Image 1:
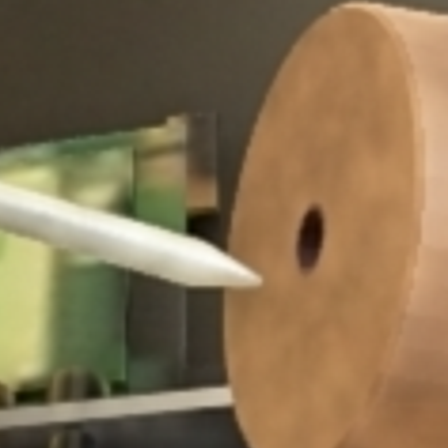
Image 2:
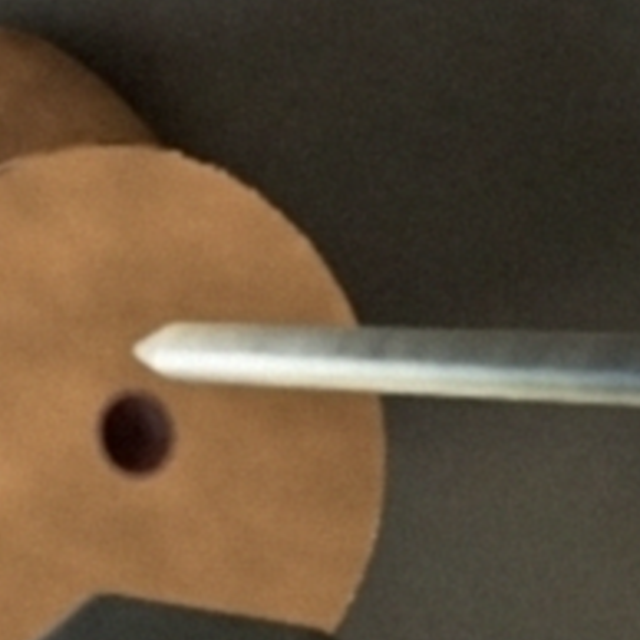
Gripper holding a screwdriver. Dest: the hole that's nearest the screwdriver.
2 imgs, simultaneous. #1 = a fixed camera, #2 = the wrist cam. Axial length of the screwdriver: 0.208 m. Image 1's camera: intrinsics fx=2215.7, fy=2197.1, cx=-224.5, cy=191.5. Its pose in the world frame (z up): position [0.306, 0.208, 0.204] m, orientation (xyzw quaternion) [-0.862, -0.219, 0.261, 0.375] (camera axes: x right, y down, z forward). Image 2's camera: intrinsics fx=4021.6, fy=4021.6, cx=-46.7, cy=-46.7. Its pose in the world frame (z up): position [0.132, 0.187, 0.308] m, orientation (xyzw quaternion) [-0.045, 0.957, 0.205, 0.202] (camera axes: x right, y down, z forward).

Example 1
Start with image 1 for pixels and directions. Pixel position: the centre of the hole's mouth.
(310, 239)
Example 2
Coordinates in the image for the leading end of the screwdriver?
(259, 281)
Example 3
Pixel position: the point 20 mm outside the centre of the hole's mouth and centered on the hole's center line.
(96, 207)
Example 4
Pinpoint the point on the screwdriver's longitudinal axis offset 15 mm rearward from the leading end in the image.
(98, 234)
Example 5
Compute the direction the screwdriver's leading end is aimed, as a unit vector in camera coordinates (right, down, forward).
[0.95, 0.28, 0.11]
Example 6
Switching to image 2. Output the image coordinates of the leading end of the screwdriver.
(139, 350)
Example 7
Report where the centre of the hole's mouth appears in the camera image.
(136, 434)
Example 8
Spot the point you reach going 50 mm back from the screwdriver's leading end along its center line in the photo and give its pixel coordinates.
(528, 367)
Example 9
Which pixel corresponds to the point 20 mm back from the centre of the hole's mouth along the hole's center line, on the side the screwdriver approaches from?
(278, 405)
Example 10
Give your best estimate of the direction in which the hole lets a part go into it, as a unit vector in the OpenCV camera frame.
[-0.45, 0.21, 0.87]
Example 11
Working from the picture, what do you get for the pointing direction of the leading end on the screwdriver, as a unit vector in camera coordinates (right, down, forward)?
[-0.43, 0.07, 0.90]
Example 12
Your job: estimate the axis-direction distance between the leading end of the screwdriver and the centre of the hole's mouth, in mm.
5.6 mm
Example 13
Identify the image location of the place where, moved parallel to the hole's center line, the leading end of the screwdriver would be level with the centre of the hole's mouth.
(101, 359)
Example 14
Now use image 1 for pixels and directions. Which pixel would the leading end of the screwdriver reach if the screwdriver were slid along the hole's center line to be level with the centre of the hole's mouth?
(320, 290)
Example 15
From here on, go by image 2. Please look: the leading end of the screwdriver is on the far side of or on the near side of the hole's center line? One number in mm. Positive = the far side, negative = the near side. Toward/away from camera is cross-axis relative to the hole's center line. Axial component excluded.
-1.4
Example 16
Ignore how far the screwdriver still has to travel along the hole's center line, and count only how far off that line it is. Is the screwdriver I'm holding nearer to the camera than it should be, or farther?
It's nearer than it should be.
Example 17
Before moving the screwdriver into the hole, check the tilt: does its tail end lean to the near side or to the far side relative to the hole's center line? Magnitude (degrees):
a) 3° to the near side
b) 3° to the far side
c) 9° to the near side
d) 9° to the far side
a
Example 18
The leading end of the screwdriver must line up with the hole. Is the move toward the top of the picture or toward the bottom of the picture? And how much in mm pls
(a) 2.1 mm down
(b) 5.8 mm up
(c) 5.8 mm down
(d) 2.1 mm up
c
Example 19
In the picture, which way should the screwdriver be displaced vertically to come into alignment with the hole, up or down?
Down
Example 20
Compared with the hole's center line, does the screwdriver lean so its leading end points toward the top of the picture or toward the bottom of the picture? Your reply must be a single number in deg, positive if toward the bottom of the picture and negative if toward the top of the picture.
-8
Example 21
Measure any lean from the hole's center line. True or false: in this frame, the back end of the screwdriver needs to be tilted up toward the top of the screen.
True
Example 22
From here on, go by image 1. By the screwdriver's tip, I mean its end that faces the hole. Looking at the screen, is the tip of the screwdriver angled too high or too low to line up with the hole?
Too low
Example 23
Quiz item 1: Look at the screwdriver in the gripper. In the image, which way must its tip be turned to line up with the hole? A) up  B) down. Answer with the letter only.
A
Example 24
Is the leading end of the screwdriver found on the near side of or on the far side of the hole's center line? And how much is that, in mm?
Near side, 4.0 mm
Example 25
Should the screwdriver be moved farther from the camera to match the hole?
Yes
